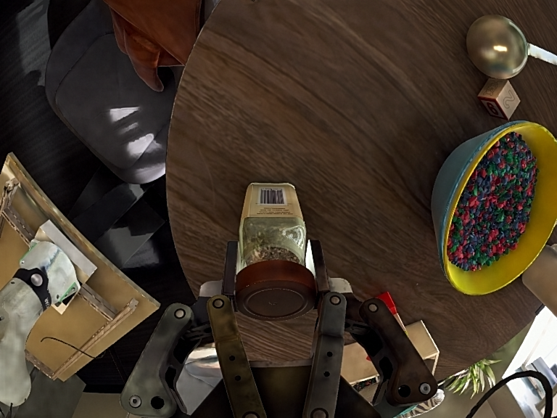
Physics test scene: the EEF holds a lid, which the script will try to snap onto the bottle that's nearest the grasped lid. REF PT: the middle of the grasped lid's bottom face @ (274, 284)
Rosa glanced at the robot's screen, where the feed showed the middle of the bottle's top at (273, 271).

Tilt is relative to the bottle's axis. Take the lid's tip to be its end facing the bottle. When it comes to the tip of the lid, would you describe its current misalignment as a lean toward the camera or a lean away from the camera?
Toward
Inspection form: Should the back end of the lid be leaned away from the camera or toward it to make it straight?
The back end should be leaned 17° toward the camera.
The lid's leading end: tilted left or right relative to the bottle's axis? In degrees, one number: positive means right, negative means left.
-1
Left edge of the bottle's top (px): (240, 272)
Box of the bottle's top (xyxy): [240, 243, 305, 295]
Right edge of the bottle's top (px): (305, 270)
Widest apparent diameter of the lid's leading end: 81 px
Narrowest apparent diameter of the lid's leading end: 45 px
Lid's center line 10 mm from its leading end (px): (275, 300)
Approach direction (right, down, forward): [-0.04, -0.40, 0.92]
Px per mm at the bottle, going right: 1.7
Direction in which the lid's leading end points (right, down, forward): [-0.05, -0.65, 0.76]
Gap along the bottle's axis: 12.1 mm
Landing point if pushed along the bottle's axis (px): (274, 271)
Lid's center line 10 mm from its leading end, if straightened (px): (275, 296)
